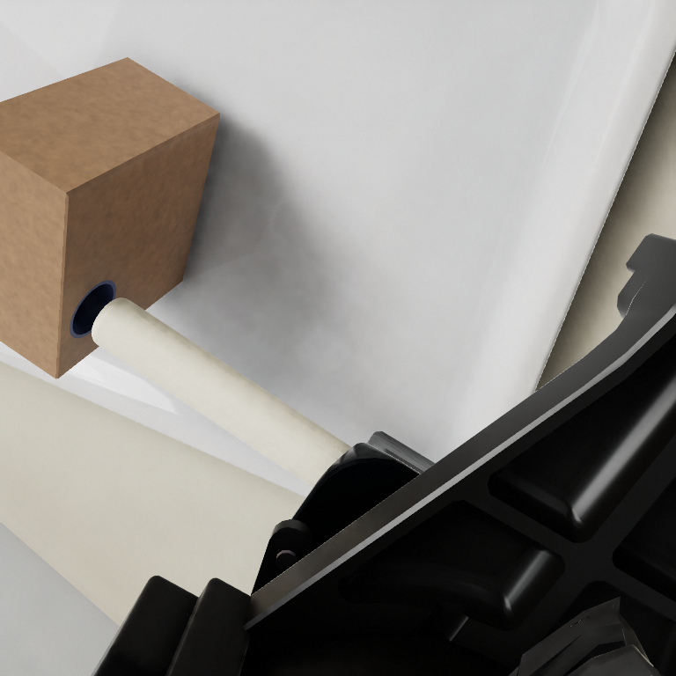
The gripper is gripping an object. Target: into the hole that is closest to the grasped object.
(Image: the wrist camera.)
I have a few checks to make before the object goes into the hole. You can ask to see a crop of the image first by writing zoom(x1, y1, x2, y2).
zoom(0, 240, 310, 550)
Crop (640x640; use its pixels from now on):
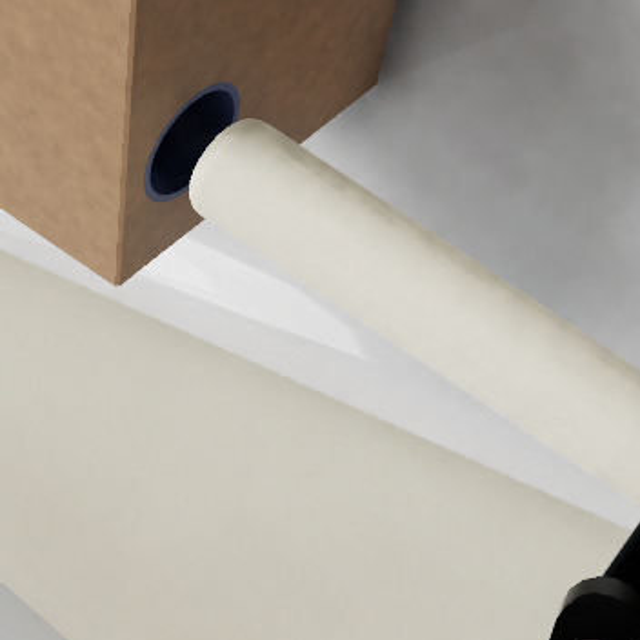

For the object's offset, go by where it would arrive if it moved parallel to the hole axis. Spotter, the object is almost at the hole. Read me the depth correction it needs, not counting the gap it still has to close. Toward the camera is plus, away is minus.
-5 mm

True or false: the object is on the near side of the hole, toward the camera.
True

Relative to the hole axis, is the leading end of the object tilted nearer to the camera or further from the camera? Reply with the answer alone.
nearer

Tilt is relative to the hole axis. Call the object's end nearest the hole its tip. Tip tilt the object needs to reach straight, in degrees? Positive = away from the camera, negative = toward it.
+5°

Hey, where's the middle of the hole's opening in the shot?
(193, 142)

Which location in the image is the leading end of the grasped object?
(216, 157)

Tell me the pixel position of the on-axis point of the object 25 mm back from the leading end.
(381, 266)

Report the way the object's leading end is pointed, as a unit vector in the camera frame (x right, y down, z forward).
[-0.84, -0.55, 0.04]

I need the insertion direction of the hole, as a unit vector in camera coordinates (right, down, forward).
[-0.84, -0.53, 0.11]

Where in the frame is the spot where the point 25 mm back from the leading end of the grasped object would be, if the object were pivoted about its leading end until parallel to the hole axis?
(378, 264)

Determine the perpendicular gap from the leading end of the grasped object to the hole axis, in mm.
5
